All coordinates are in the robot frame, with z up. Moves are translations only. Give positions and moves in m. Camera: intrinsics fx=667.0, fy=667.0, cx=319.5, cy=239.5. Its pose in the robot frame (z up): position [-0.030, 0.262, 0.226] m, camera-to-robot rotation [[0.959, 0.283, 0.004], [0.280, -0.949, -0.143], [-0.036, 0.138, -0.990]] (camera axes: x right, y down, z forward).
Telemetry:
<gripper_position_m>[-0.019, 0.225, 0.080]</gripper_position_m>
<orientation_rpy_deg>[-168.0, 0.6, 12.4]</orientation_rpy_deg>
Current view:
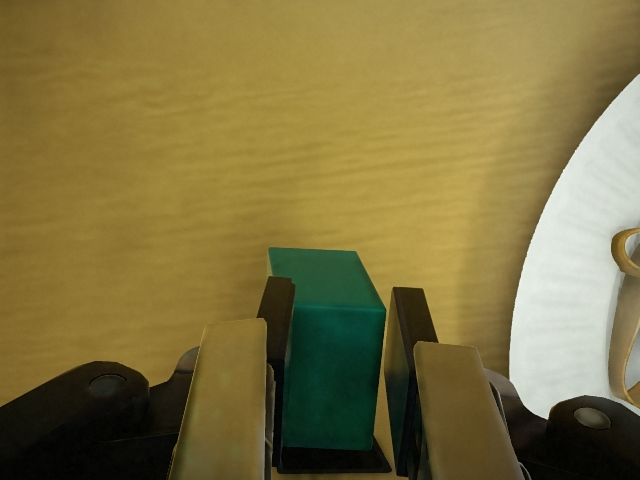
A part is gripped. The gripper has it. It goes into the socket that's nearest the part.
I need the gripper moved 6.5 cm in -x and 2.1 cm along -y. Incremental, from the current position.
[-0.065, -0.021, 0.000]
